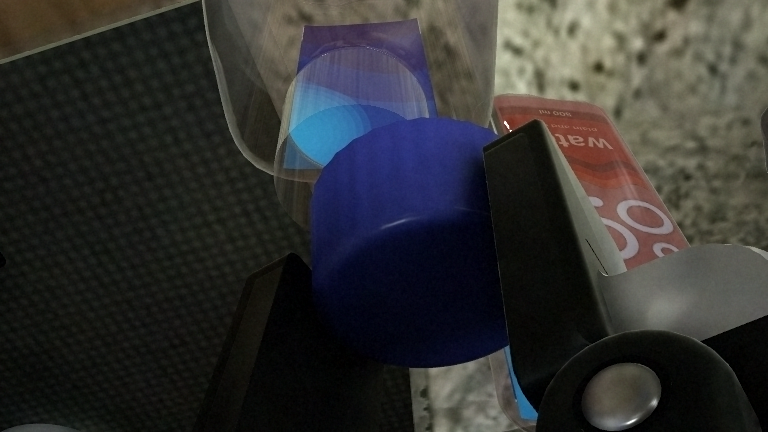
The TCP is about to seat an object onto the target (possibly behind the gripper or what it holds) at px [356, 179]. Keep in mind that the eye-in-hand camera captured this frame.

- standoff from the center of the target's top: 12.6 mm
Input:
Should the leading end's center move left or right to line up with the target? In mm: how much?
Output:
left, 9.3 mm
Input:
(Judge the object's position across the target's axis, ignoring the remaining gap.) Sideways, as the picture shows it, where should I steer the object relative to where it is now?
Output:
Further left
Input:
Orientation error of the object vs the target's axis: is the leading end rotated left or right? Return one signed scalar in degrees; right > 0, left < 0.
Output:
-1.2
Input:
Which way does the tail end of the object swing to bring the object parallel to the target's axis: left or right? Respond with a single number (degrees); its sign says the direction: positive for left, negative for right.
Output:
1.2
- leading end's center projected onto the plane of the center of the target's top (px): (415, 161)
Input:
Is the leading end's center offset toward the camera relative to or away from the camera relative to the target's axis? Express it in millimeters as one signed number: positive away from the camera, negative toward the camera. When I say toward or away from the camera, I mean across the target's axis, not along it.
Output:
-2.5
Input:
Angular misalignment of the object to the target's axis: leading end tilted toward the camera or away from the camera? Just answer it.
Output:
toward
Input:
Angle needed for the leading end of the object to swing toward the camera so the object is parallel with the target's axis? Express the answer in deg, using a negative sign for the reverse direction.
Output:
-7.6
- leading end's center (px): (422, 208)
